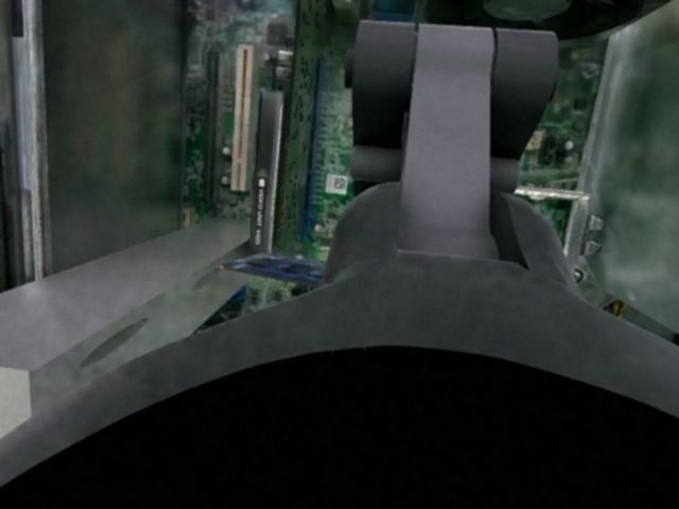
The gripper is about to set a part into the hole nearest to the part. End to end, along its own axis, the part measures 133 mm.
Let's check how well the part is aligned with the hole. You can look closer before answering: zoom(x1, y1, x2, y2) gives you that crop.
zoom(150, 150, 370, 370)
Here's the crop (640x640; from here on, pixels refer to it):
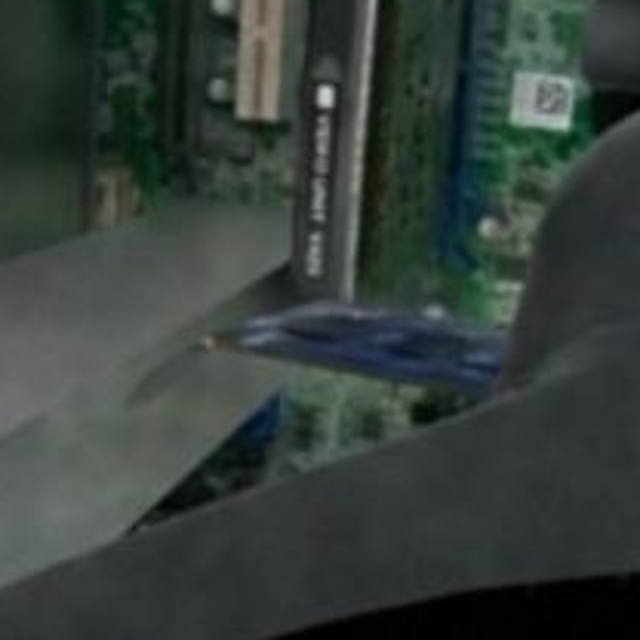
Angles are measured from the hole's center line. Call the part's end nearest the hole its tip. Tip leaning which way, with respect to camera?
Away from the camera.
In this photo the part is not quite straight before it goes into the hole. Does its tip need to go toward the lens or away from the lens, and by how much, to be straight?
Toward the lens, 16°
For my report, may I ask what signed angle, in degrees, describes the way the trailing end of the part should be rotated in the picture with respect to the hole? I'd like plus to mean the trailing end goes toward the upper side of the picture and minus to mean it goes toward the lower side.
+3°
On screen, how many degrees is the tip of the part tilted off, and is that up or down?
3°, up
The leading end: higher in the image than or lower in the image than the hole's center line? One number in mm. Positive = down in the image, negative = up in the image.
-9
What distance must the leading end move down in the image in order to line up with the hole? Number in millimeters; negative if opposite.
9
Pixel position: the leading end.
[270, 320]
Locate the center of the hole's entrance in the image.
[169, 373]
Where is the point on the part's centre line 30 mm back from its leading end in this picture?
[460, 355]
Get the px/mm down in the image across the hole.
7.1
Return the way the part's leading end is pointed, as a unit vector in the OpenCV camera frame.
[-0.93, -0.16, 0.34]
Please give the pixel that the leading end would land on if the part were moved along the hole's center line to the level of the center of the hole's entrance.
[180, 308]
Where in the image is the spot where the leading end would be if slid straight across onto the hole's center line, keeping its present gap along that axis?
[259, 385]
